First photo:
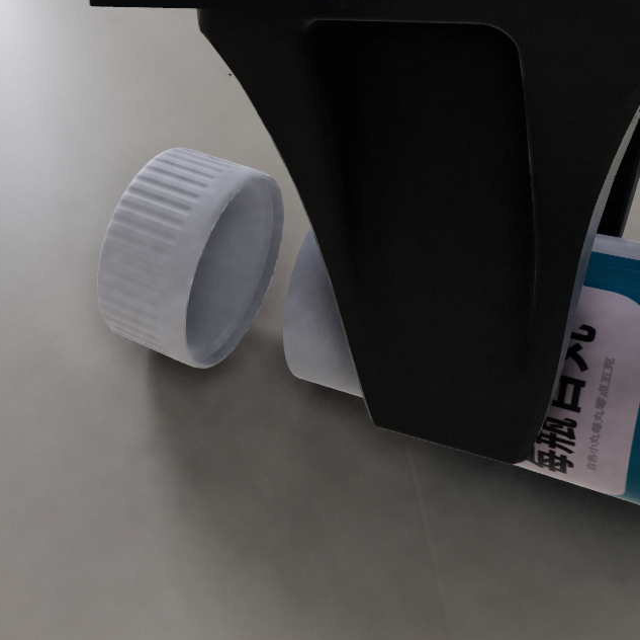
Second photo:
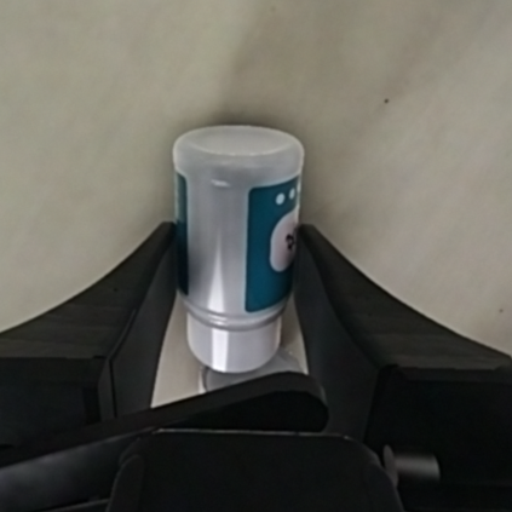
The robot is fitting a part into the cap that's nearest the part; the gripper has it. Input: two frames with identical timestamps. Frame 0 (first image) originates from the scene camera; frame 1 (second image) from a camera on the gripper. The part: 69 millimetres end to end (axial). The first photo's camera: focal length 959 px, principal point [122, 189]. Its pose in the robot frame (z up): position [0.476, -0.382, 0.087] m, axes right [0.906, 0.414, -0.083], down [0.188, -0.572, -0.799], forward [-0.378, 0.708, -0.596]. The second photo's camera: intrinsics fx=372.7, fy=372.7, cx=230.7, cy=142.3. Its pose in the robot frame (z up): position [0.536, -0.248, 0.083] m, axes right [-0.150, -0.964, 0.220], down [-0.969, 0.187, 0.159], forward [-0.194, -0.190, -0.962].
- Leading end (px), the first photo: [322, 291]
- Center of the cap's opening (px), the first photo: [237, 272]
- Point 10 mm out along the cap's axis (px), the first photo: [289, 292]
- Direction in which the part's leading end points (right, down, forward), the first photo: [-0.82, -0.18, 0.54]
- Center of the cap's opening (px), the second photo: [252, 372]
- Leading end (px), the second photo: [233, 332]
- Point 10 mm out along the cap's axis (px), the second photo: [253, 345]
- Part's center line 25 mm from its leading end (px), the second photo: [235, 269]
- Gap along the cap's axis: 13.3 mm
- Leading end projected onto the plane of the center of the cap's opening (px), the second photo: [232, 367]
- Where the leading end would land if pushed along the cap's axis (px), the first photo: [254, 265]
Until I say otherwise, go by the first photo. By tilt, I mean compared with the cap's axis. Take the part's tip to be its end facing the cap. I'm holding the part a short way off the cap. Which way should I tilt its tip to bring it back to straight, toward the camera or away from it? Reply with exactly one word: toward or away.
toward
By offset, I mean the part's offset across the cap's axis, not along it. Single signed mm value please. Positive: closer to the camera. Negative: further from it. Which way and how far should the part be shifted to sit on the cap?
6.6
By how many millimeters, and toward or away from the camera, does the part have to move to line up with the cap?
6.6 mm toward the camera.
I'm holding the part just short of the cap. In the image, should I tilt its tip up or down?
Up
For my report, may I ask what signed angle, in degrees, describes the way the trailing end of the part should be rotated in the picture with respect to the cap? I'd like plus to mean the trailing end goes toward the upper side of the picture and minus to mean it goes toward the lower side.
-6°
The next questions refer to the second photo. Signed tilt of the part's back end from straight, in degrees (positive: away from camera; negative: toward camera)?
-7°
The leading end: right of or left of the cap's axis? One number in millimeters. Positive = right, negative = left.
-6.8
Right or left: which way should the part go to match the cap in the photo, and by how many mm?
Right, 6.8 mm
